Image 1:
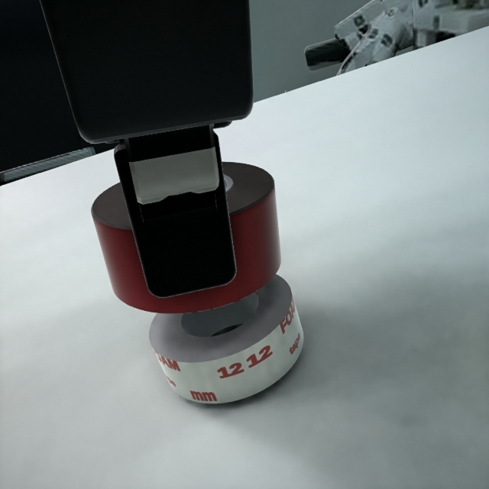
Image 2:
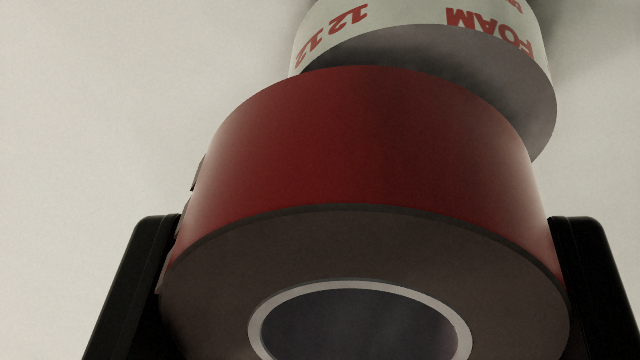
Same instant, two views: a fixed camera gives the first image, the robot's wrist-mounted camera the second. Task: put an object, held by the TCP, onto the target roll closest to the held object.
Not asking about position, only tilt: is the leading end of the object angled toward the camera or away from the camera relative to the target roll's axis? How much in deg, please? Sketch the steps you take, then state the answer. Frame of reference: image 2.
If it were straight, the object would be seen about 57° from end-on
It's seen about 47° from end-on
Its tail end leans 57 - 47 = 10° toward the camera, so its leading end points away from the camera
So: 10 degrees away
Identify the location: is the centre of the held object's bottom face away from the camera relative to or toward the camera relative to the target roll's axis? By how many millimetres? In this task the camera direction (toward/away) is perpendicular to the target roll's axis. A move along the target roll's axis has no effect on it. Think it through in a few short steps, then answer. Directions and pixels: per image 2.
Image 2: leading end at [361, 201], target roll at [414, 132]
Image 1: leading end at [197, 265], target roll at [219, 310]
Let g be the gap along the axis, d the offset away from image 2's camera, and s the offset to the right in image 2
s ≈ -8.6 mm
In image 2 it looks 11.0 mm out along the axis: 0.76 g + 0.65 d + 0.04 s = 11.0
In image 1 it looks -1.5 mm across the axis (right is positive): -1.0 d - 0.09 s = -1.5
Solving: g = 13.0 mm, d = 2.3 mm
So: 2.3 mm away
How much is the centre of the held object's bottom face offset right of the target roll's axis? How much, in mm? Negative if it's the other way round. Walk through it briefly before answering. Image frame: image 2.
Leading end at [361, 201], target roll at [414, 132]
Gap along the axis ≈ 12.9 mm
Pushed straight on, it lands at [364, 140]
Its miss has a component of 49.5 px left
Scale that way ≈ 5.76 px/mm
Offset = 49.5 / 5.76 = 8.6 mm
So: -8.6
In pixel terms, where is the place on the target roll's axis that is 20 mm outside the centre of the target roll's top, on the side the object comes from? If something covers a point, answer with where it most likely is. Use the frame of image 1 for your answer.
[199, 255]
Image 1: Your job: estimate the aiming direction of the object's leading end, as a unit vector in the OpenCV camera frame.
[0.11, 0.89, 0.44]
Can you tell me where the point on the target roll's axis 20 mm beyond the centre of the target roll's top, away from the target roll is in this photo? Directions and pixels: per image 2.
[416, 232]
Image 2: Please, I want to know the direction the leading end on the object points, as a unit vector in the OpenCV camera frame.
[0.08, -0.70, 0.70]
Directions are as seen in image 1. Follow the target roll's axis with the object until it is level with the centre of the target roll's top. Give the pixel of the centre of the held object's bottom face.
[210, 298]
